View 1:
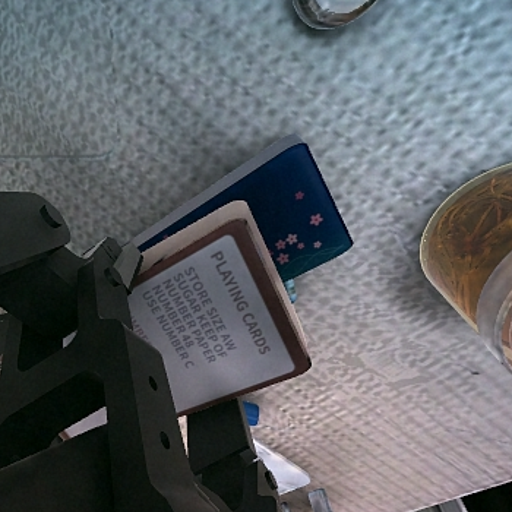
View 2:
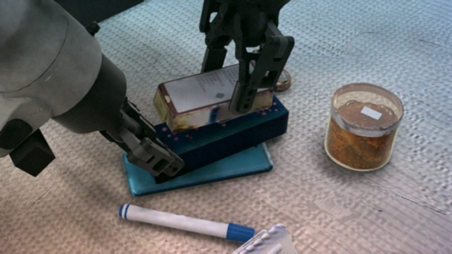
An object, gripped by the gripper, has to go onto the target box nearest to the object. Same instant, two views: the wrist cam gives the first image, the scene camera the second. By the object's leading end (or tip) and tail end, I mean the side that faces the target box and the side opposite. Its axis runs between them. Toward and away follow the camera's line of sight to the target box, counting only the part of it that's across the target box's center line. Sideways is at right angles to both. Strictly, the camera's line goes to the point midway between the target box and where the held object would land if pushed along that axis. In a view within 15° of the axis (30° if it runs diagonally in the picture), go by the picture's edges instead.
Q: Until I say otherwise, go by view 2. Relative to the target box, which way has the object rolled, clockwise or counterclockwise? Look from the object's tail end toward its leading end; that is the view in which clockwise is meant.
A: Clockwise

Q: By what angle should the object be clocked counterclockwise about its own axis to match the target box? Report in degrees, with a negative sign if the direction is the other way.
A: 3

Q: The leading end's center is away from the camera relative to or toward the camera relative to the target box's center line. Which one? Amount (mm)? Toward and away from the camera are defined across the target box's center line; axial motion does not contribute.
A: 2.1 mm toward

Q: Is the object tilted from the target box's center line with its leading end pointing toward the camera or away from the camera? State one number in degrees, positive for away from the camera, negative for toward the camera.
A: -3

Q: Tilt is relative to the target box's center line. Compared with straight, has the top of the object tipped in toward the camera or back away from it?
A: It has tipped 3 degrees back away from the camera.

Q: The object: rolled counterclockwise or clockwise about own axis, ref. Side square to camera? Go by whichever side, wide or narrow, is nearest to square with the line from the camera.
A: Counterclockwise
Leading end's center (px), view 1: (153, 325)
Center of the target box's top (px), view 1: (169, 288)
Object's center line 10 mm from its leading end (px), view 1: (146, 339)
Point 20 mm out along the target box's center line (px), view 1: (159, 312)
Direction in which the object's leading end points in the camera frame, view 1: [0.16, -0.41, 0.90]
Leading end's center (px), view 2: (214, 103)
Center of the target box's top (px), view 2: (214, 121)
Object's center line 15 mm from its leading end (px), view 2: (214, 92)
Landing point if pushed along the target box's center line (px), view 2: (213, 122)
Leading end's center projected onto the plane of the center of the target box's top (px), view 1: (167, 292)

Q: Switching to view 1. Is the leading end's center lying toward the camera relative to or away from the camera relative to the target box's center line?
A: Away

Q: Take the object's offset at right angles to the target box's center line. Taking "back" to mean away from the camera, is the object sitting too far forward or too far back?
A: too far back
